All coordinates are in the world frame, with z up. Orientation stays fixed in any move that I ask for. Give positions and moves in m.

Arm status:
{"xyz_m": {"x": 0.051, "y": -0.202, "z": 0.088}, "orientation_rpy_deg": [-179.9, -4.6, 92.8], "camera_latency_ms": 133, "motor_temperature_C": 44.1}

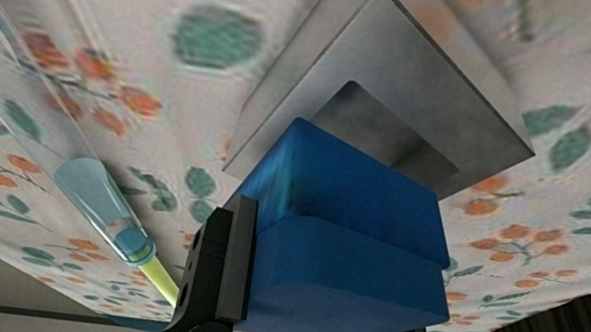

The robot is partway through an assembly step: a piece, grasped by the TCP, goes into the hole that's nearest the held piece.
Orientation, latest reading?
[-179.9, -4.6, 92.8]
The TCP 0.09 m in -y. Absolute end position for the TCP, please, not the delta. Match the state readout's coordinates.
{"x": 0.051, "y": -0.292, "z": 0.088}
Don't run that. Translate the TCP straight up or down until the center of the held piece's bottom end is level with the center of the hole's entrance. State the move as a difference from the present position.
{"x": 0.000, "y": 0.000, "z": -0.021}
